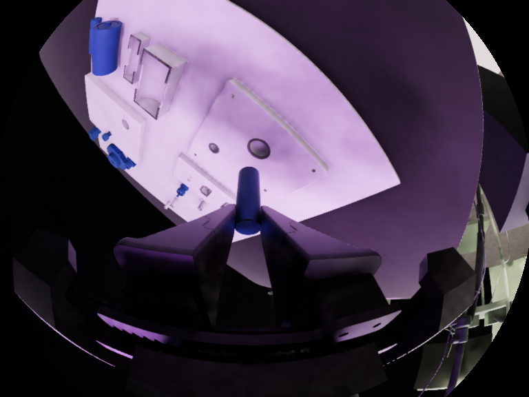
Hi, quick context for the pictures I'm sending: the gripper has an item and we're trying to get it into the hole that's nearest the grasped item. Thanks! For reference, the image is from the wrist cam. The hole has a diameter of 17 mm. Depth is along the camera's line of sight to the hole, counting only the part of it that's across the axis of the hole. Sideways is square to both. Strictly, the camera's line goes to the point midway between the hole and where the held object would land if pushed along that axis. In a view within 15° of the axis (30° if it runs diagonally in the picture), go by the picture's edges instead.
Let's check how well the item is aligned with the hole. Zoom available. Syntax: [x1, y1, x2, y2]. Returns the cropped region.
[170, 100, 310, 240]
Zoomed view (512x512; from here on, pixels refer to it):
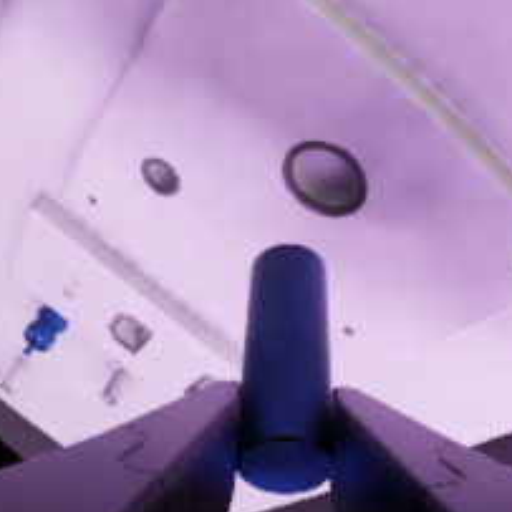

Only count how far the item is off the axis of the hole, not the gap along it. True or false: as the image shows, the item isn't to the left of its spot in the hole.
True

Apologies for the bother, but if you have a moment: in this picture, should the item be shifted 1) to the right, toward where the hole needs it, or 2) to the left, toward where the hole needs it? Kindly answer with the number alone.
2

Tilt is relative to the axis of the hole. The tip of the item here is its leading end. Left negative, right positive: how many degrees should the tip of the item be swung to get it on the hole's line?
18°

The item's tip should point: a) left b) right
b

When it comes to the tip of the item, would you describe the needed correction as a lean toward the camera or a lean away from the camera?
Toward

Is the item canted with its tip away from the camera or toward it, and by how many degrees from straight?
Tip away from the camera, 15°

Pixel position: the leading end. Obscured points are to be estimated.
[288, 273]

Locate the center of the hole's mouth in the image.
[323, 179]

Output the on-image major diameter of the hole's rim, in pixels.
72

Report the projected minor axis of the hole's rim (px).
53

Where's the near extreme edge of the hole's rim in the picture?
[339, 156]

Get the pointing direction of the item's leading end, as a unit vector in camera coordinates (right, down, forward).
[-0.04, -0.72, 0.69]

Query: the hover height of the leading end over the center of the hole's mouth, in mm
29

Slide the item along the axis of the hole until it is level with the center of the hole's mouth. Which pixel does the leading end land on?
[338, 193]

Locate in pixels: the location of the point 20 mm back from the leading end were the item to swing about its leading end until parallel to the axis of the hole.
[247, 341]
